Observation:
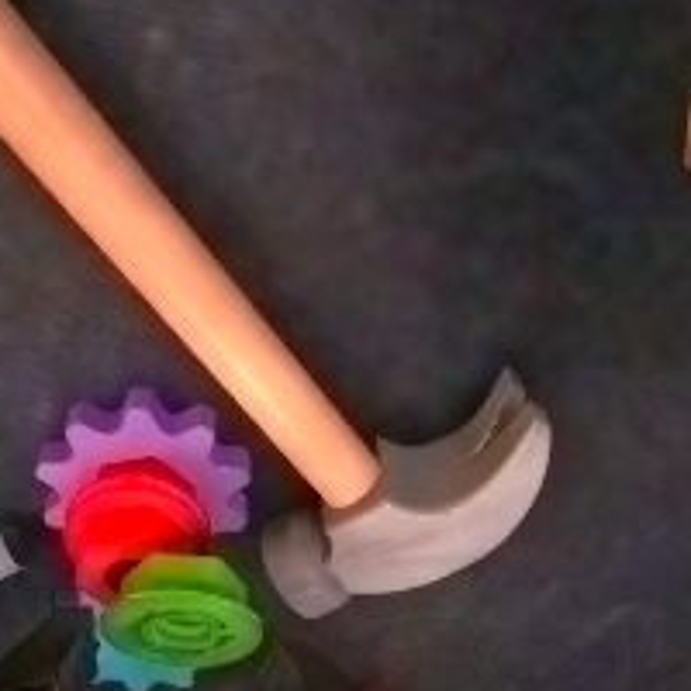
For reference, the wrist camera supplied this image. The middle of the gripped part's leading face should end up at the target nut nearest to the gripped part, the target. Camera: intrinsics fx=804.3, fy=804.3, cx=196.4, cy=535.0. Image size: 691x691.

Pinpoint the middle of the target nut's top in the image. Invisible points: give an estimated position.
(131, 580)
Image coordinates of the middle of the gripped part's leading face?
(183, 583)
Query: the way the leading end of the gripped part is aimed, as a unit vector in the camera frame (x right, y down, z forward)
[0.04, -0.83, 0.55]
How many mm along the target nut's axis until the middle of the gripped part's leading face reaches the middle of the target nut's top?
4 mm
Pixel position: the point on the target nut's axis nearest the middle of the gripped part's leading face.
(130, 593)
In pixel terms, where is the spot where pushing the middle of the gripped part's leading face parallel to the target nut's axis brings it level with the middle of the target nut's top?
(184, 569)
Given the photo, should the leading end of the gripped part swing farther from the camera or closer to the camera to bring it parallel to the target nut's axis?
Farther
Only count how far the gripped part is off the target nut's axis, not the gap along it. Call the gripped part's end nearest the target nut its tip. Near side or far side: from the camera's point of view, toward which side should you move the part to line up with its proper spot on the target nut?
Far side
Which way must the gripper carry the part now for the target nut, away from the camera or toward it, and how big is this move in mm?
Away from the camera, 5 mm.
